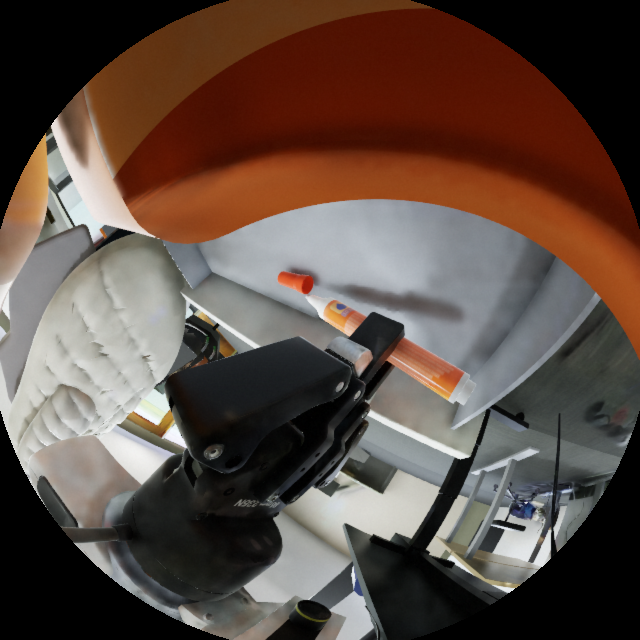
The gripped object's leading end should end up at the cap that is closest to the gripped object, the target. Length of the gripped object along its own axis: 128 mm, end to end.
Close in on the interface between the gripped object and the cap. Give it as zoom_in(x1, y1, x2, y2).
zoom_in(270, 240, 370, 340)
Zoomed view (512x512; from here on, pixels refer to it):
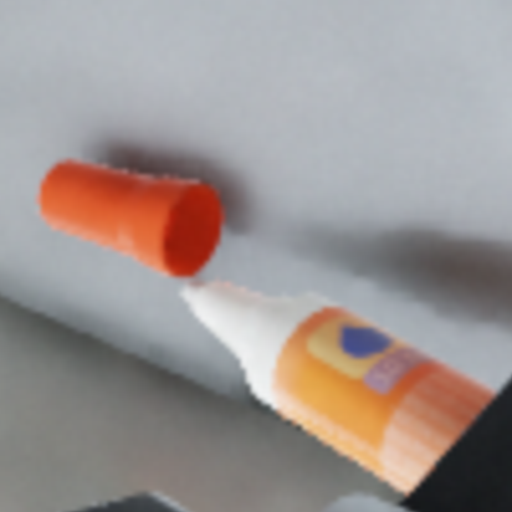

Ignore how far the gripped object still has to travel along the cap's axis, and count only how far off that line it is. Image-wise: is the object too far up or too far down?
Too far down

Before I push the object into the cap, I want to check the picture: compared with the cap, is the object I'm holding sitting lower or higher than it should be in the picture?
lower

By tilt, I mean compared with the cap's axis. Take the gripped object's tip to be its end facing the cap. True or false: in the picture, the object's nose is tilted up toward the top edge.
True

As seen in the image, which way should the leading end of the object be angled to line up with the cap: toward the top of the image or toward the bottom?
bottom

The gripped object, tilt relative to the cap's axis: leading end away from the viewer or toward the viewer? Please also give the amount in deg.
Away, 11.6 deg

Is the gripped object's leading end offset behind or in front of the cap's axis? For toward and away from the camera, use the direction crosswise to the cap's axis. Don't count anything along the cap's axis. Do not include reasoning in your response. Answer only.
Behind

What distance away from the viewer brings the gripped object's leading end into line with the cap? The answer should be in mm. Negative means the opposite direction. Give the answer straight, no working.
-2.1
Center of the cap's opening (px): (192, 231)
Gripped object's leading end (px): (188, 287)
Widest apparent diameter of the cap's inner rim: 87 px
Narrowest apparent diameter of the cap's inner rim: 52 px
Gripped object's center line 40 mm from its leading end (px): (379, 400)
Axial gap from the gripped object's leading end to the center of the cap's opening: 0.9 mm
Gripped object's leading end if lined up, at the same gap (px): (197, 232)
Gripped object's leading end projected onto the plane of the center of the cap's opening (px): (183, 286)
